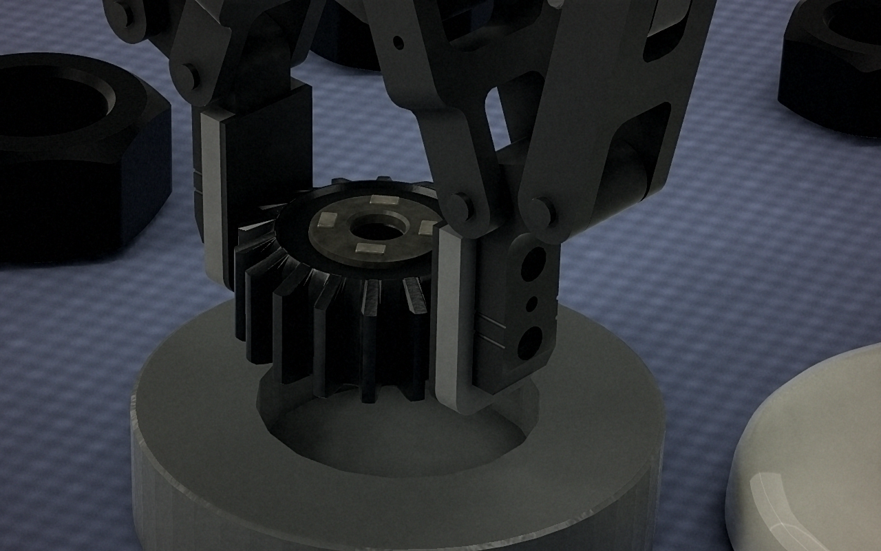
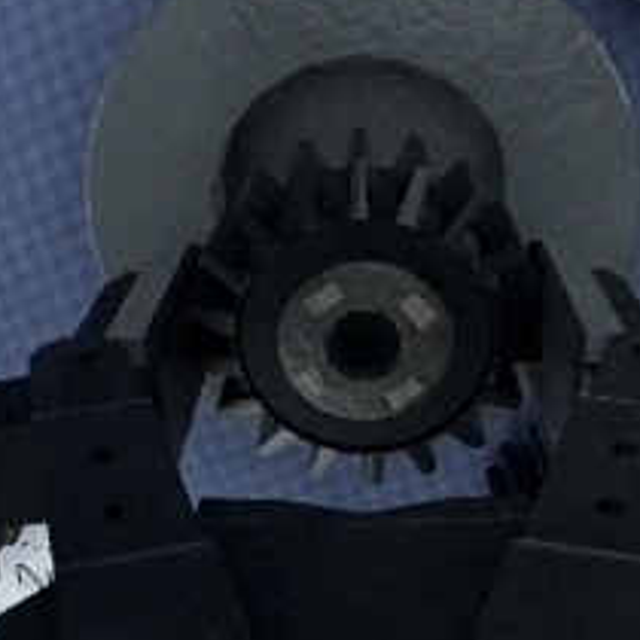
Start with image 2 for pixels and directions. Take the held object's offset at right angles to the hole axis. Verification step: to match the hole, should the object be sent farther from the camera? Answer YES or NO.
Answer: NO
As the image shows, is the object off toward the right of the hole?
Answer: Yes
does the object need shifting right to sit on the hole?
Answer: no
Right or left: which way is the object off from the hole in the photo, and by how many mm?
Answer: Right, 1 mm
